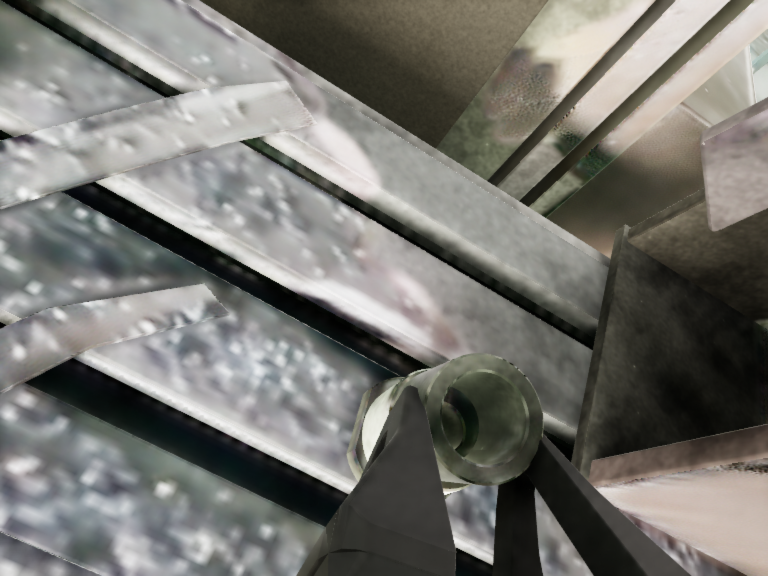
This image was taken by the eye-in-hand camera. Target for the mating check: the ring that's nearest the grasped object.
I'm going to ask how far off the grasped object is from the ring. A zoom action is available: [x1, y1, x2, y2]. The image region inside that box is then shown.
[290, 286, 580, 576]
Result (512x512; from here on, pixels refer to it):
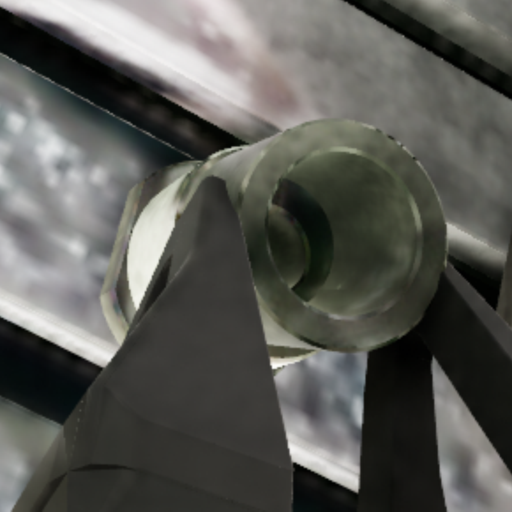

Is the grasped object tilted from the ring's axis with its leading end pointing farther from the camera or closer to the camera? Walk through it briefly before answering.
If it were straight, the grasped object would be seen about 34° from end-on
It's seen about 20° from end-on
Its rear end leans 34 - 20 = 14° closer to the camera, so its leading end points farther from the camera
Answer: farther

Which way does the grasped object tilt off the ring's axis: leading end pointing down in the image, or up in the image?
up

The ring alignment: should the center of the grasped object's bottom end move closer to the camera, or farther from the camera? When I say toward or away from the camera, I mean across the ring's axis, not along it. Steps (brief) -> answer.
Leading end at (269, 243), ring at (270, 248)
Gap along the axis ≈ 6.9 mm
Pushed straight on, it lands at (251, 253)
Its miss has a component of 19.3 px closer to the camera
Scale that way ≈ 4.56 px/mm
Offset = 19.3 / 4.56 = 4.2 mm
Answer: farther

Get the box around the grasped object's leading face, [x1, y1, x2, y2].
[177, 148, 358, 344]

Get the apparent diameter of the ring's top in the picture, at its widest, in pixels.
225 px

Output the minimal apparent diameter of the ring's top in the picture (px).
182 px

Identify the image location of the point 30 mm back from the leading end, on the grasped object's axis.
(337, 232)

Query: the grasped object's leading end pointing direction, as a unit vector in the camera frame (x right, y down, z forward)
[-0.25, 0.27, 0.93]
